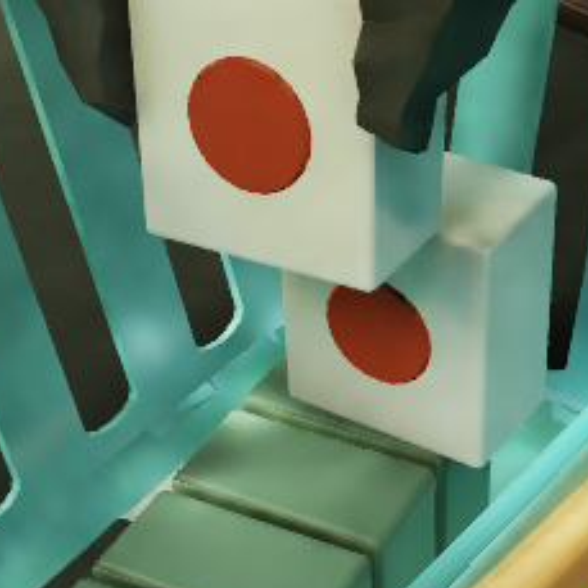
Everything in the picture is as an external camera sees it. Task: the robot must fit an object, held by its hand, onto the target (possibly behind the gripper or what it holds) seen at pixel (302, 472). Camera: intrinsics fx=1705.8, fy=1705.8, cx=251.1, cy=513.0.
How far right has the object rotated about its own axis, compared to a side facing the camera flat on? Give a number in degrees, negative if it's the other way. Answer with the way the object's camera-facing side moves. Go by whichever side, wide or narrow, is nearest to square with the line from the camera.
-30.9
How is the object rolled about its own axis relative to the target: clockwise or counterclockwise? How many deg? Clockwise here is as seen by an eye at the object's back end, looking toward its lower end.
1.2° clockwise
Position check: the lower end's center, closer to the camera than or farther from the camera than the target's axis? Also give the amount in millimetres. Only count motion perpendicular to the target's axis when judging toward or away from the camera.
1.9 mm farther
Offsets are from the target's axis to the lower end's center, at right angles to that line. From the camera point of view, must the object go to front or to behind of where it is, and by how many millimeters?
To front, 1.9 mm
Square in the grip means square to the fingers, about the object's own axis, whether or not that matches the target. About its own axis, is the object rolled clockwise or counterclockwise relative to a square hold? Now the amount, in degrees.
0.1° counterclockwise
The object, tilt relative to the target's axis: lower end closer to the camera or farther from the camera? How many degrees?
4.1° closer
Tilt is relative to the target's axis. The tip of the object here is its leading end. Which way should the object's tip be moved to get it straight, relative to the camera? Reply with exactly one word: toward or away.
away
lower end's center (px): (293, 232)
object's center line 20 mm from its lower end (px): (290, 92)
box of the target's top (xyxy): [166, 403, 438, 547]
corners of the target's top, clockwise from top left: (232, 403), (438, 466), (379, 547), (166, 477)
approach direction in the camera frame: [0.07, 0.75, 0.66]
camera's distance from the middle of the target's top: 25.6 cm
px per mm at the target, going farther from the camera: 4.3
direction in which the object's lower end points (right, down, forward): [0.03, 0.79, 0.61]
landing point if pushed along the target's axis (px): (306, 463)
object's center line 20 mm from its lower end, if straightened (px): (285, 98)
